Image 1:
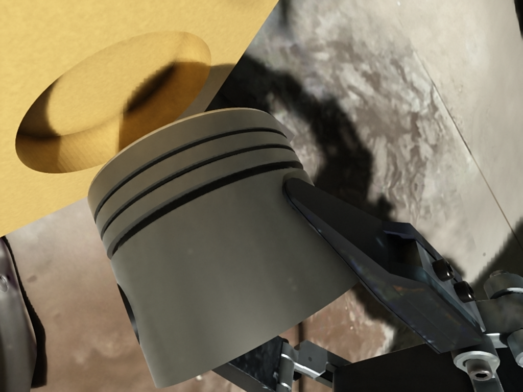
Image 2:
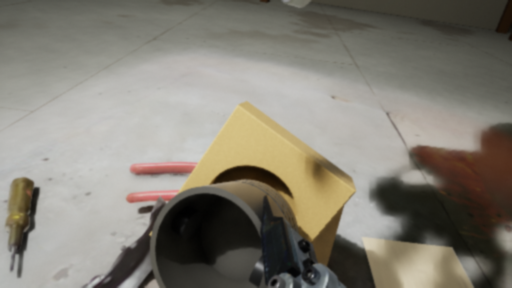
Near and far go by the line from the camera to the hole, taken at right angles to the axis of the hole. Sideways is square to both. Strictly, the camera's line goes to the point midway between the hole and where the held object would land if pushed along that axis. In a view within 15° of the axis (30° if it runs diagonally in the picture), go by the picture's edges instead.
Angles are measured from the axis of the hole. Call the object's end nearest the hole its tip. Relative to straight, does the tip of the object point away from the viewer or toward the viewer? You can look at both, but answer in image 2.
away

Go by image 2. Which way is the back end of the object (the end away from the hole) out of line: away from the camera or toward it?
Toward it

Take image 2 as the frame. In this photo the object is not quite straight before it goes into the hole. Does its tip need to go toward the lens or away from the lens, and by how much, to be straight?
Toward the lens, 7°

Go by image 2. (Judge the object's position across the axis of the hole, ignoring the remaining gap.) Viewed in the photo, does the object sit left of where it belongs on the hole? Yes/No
No

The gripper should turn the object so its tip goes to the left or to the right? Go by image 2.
So the tip goes to the left.

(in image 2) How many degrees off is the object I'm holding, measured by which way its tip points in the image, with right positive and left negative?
15°

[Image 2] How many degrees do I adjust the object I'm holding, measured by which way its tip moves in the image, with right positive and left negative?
-15°
